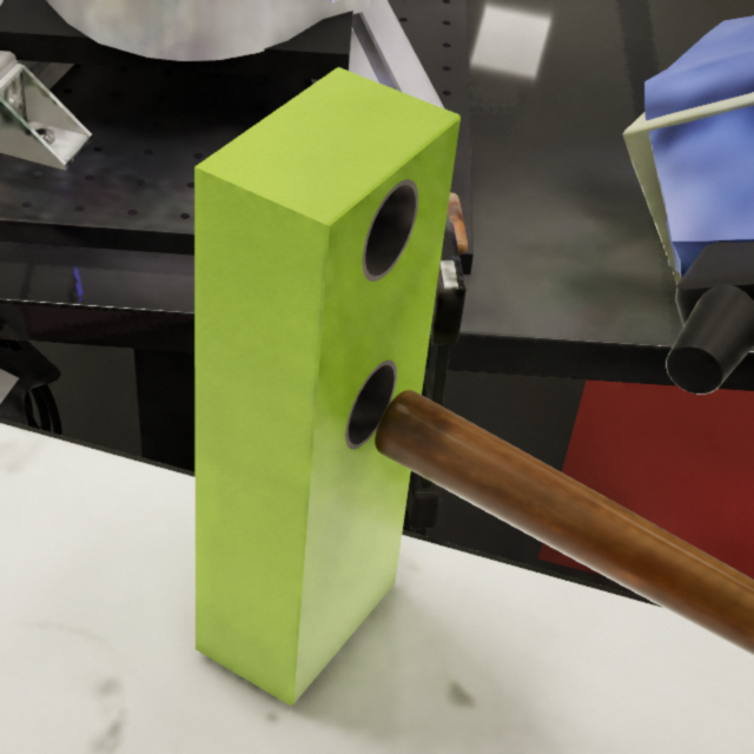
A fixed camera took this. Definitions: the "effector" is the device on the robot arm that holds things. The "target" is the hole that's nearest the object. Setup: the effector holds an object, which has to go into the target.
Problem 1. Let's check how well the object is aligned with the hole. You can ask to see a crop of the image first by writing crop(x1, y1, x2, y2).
crop(340, 270, 620, 550)
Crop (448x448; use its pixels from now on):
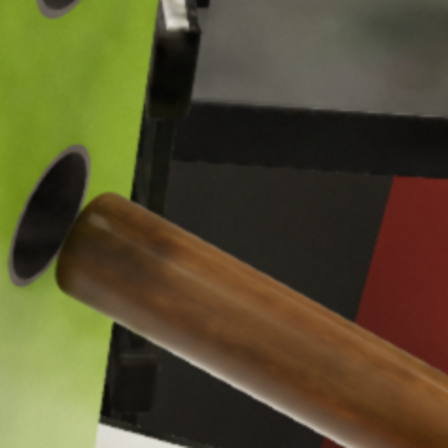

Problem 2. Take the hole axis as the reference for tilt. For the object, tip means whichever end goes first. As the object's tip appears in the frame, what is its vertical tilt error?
Tip tilted up

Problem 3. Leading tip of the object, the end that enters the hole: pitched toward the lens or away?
Toward the lens

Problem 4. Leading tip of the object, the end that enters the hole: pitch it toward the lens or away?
Away
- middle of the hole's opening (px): (50, 216)
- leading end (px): (76, 235)
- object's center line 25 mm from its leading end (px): (225, 317)
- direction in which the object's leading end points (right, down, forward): [-0.83, -0.46, 0.31]
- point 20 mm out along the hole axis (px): (168, 273)
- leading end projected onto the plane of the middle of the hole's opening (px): (47, 220)
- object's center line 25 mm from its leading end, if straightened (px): (227, 309)
